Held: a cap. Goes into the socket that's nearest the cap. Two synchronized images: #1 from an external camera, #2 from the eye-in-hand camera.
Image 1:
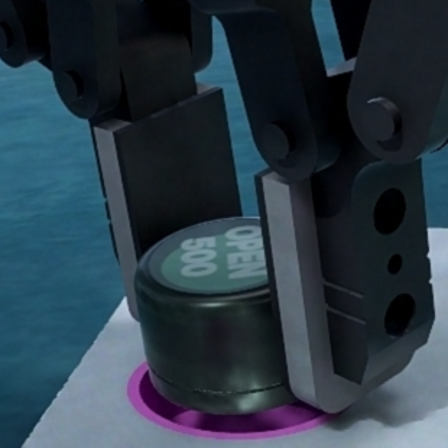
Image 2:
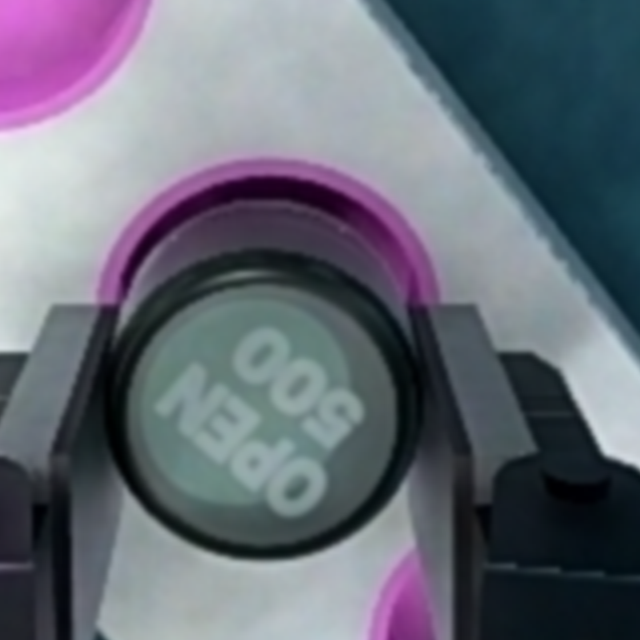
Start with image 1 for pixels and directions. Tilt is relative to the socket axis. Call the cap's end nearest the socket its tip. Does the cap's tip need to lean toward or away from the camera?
It needs to lean toward the camera.
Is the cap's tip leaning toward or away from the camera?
It's leaning away from the camera.
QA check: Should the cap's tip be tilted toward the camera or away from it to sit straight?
The tip should be tilted 6° toward the camera.
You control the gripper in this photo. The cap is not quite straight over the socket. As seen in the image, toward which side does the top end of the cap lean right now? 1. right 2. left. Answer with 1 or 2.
2
